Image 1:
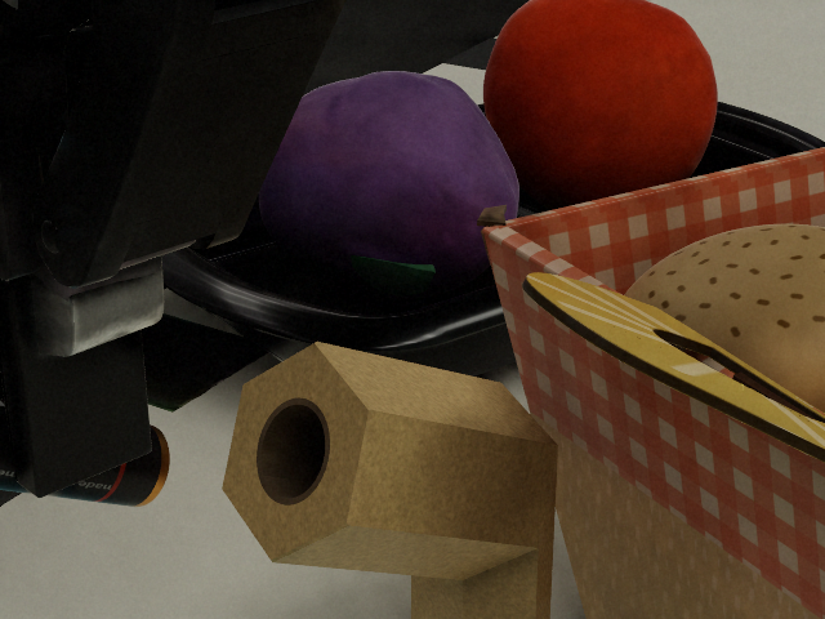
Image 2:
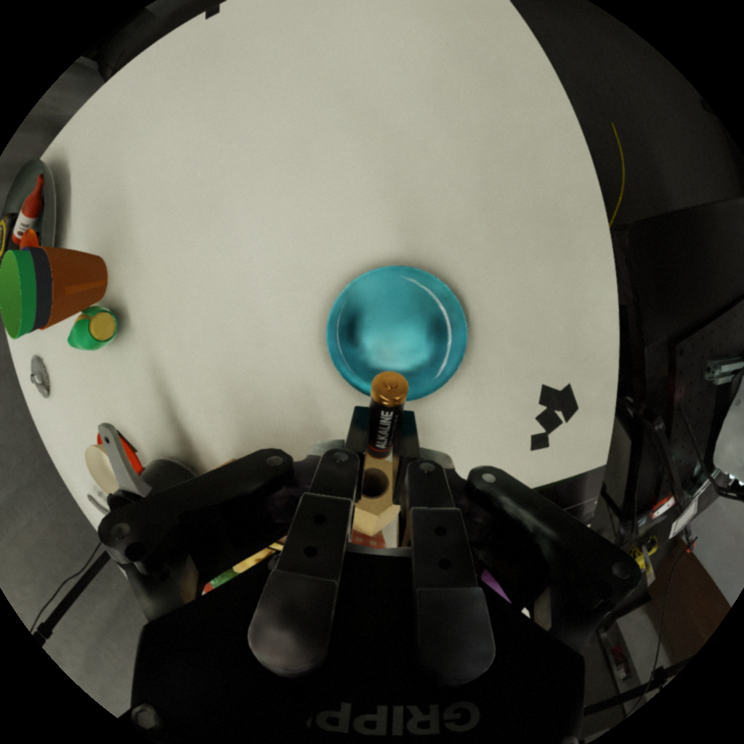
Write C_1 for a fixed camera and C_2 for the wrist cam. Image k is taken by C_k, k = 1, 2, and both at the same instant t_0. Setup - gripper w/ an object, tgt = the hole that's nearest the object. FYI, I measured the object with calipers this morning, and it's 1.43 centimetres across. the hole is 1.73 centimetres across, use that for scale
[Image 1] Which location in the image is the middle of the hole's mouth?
(292, 451)
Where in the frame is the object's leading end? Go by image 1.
(146, 466)
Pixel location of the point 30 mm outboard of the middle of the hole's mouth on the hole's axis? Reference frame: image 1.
(163, 430)
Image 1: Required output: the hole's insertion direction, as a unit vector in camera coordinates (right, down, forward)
[0.68, 0.18, 0.71]
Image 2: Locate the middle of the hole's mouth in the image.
(372, 483)
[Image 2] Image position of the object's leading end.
(379, 447)
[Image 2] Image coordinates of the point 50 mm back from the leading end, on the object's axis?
(390, 381)
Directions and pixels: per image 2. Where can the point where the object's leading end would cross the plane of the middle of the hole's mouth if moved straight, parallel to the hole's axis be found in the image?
(374, 472)
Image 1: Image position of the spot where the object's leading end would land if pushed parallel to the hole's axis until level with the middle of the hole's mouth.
(277, 484)
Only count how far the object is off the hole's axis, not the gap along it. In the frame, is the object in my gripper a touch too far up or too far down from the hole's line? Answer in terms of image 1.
down
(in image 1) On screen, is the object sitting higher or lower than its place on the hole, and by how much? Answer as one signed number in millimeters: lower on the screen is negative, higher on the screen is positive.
-6 mm
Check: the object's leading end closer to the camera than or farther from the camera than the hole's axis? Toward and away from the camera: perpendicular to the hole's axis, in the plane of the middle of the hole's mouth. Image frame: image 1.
farther
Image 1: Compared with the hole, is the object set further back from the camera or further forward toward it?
Further back
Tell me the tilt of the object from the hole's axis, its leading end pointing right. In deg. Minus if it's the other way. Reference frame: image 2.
0
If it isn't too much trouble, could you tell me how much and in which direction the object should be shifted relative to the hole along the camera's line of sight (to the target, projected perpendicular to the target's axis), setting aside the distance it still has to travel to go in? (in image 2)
7 mm toward the camera
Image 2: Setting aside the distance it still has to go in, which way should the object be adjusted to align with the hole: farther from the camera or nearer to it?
Nearer
